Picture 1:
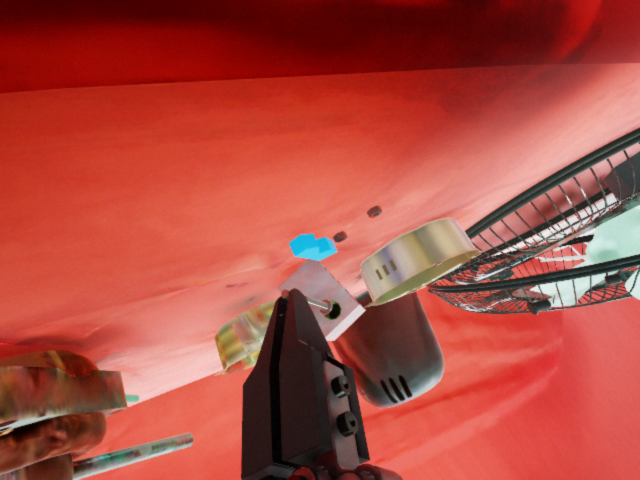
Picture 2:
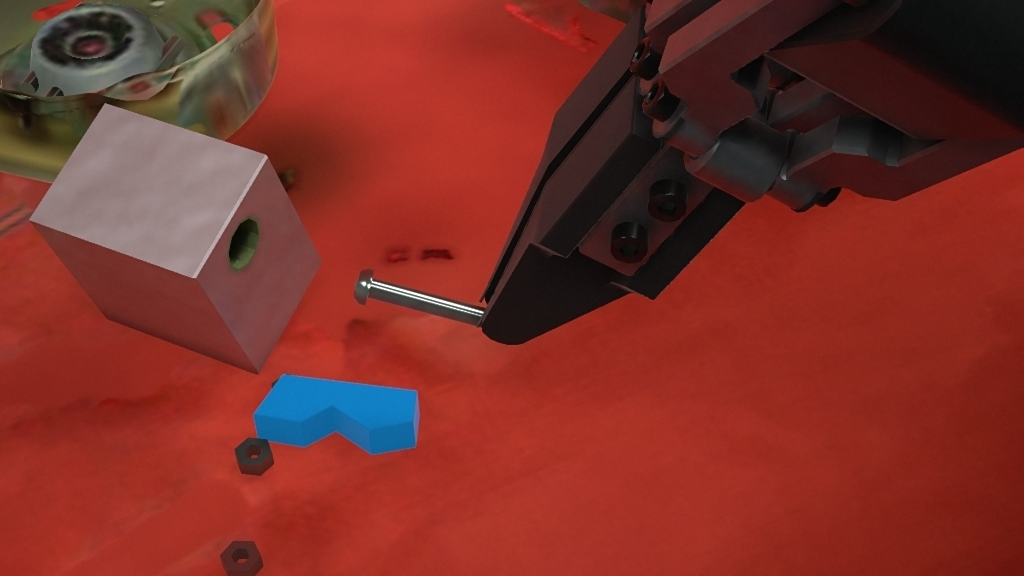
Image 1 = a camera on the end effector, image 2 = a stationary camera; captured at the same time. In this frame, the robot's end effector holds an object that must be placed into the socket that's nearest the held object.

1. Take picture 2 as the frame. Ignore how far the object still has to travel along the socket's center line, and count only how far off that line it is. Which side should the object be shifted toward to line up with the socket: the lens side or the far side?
the far side
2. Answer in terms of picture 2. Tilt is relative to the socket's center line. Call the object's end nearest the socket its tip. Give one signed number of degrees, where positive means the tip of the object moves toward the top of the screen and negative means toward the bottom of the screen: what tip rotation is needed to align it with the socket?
4
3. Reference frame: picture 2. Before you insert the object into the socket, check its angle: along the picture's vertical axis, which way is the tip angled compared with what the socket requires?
Down
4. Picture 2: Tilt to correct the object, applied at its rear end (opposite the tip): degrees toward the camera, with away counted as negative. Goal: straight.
25°
